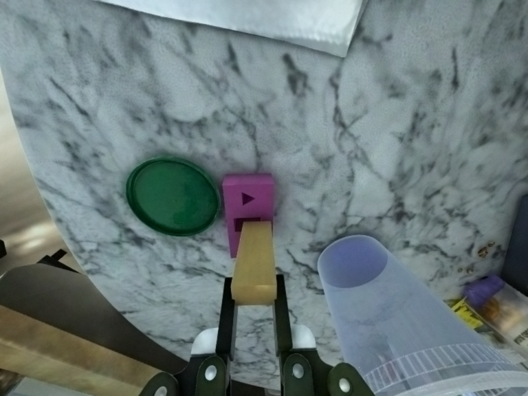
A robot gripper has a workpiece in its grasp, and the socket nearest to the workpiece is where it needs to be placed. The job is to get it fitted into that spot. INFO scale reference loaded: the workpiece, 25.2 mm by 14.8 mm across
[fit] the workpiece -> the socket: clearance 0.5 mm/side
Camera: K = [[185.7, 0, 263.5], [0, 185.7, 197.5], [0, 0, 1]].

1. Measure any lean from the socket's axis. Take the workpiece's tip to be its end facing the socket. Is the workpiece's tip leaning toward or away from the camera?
It's leaning away from the camera.
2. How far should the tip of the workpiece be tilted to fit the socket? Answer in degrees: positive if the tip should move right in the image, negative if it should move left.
-3.1°
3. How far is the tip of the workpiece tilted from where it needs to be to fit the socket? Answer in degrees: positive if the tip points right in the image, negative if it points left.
+3.1°
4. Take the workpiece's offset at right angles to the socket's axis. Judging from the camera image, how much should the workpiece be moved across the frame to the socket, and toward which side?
9 mm toward the left
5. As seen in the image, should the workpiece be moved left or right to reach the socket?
Left
